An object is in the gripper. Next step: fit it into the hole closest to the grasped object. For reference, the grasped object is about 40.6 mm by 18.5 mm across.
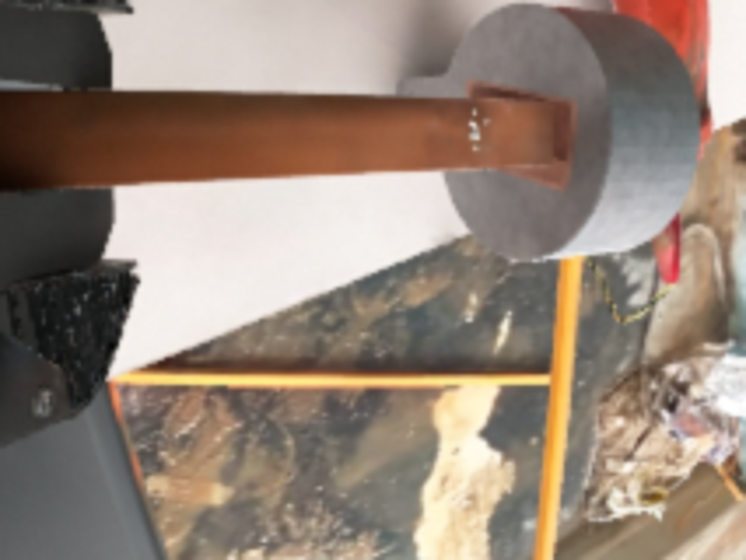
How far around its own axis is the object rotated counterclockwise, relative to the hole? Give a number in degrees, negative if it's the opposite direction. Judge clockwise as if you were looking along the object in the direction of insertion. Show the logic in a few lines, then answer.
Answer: Across its leading end, its midline runs from x=498, y=163 to x=499, y=100
Matched to the hole, that would run from x=495, y=162 to x=503, y=101
So it's rolled about 8° counterclockwise
=> 8
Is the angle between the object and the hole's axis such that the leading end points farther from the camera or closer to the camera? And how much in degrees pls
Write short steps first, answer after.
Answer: Leading end at x=499, y=132
50 mm back along its center line: x=374, y=132
If it were straight, that would be at x=356, y=132
The difference has a component of 15.7 px closer to the camera
At about 2.07 px/mm, that's 15.7 / 2.07 = 7.6 mm
Its rear end leans asin(7.6 / 50) = 9° that way, so its leading end points farther from the camera
=> Farther, 9 degrees
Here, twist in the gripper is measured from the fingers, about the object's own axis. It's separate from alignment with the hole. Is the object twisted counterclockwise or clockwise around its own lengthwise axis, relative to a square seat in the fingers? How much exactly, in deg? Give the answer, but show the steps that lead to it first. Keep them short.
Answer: Across its leading end, its midline runs from x=498, y=163 to x=499, y=100
Square in the fingers, that would run from x=499, y=163 to x=499, y=100
So it's rolled about 2° clockwise
=> Clockwise, 2 degrees
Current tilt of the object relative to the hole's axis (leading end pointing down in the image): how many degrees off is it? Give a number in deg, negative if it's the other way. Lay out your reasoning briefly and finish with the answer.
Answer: Leading end at x=499, y=132
50 mm back along its center line: x=374, y=132
If it were straight, that would be at x=356, y=132
The difference has a component of 0.3 px up in the image
At about 3.81 px/mm, that's 0.3 / 3.81 = 0.1 mm
Its rear end leans asin(0.1 / 50) = 0° that way
=> 0
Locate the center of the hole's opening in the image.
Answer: x=515, y=131
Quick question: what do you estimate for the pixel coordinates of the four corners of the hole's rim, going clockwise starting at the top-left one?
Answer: x=471, y=83, x=573, y=104, x=563, y=186, x=464, y=155
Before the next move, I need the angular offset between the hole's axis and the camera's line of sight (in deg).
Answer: 48 degrees
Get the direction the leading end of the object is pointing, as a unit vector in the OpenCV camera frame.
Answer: [0.73, -0.06, 0.68]
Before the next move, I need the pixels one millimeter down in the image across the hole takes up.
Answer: 3.3
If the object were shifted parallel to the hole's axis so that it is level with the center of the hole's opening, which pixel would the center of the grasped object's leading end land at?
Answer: x=515, y=132
